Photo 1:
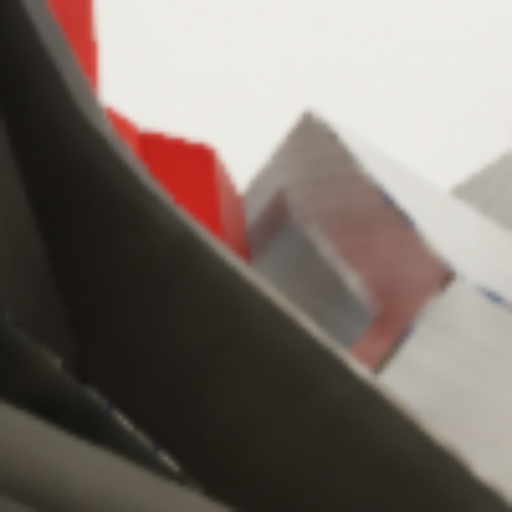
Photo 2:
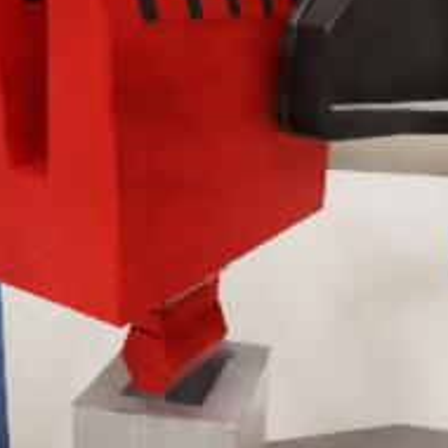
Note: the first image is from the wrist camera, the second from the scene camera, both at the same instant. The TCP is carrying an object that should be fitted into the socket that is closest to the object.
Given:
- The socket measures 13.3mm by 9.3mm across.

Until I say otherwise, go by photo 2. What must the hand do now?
Tilt the object's back end 4.5° away from the camera, pivoting on its leading end. Roll it 20.0° counterclockwise, as seen from its back end. Move the object 0.8 mm right and 3.0 mm away from the camera. Then slide it straight in.
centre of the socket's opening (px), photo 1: (273, 318)
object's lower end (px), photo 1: (230, 282)
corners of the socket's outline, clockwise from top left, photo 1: (280, 195), (373, 310), (265, 448), (179, 326)
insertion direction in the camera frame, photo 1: [0.73, 0.49, 0.48]
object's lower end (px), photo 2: (176, 370)
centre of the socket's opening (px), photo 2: (182, 371)
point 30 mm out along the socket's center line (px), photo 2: (190, 159)
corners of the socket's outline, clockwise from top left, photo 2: (164, 342), (233, 352), (204, 404), (124, 393)
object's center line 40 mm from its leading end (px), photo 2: (174, 65)
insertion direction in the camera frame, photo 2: [-0.11, 0.95, 0.31]
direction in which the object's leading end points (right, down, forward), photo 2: [-0.09, 0.92, 0.39]
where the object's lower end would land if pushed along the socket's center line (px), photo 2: (176, 383)
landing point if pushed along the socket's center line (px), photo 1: (252, 296)
